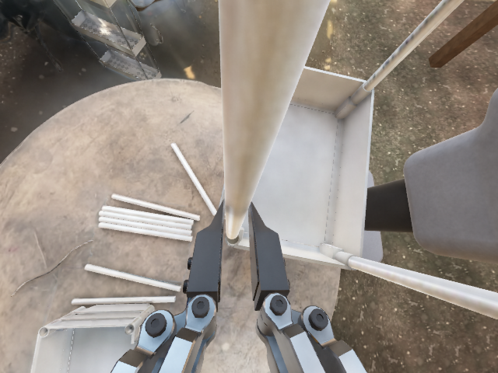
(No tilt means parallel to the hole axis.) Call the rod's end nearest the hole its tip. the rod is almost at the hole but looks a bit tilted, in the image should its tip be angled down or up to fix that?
its tip should be angled up.

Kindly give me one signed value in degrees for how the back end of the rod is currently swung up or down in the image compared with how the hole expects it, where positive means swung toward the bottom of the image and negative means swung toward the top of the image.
-10°

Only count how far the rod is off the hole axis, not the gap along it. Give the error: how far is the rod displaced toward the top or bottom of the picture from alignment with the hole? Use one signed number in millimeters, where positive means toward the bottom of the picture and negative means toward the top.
-7.5 mm

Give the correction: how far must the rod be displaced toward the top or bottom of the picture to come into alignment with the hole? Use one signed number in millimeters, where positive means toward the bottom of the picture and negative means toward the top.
+7.5 mm
